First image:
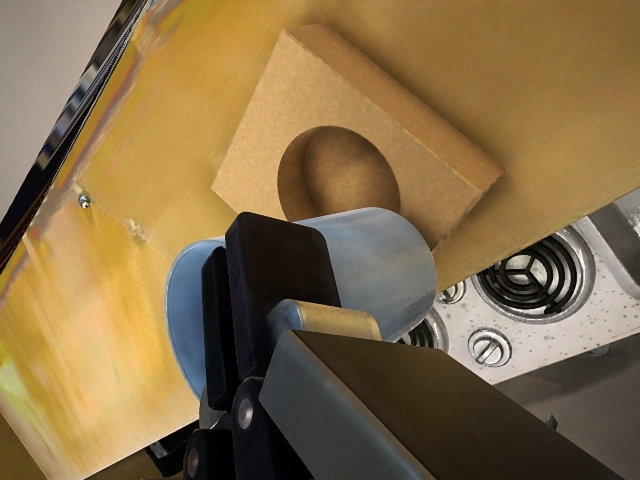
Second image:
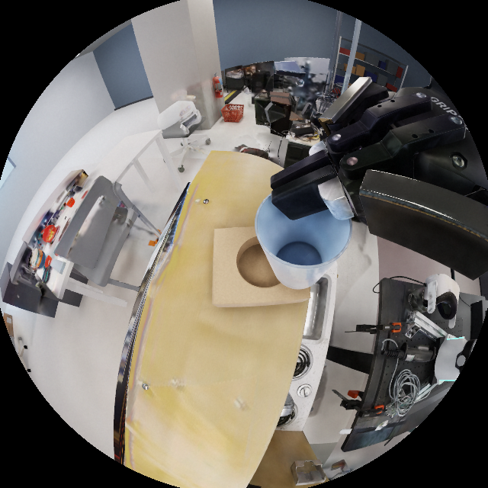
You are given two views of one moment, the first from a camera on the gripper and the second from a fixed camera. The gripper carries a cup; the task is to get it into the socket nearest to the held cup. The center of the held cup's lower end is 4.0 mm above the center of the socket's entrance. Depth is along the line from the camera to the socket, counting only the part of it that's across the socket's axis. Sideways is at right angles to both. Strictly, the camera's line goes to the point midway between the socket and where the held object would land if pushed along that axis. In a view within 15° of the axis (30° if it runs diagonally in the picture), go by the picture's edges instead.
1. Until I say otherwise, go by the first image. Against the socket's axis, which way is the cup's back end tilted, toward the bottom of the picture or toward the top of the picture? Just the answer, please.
Up
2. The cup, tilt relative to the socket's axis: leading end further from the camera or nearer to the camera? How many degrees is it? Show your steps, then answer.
If it were straight, the cup would be seen about 37° from end-on
It's seen about 38° from end-on
Its back end leans 38 - 37 = 1° further from the camera, so its leading end points nearer to the camera
So: 1 deg nearer
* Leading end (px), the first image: (380, 270)
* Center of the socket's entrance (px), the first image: (335, 196)
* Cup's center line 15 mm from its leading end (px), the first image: (352, 283)
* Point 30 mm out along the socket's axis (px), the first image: (282, 227)
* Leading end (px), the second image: (298, 264)
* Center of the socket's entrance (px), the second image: (264, 260)
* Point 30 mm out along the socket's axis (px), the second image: (267, 244)
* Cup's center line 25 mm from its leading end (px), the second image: (300, 252)
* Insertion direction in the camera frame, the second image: [0.05, 0.44, 0.90]
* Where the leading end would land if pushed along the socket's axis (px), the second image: (297, 265)
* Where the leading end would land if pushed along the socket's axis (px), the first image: (385, 265)
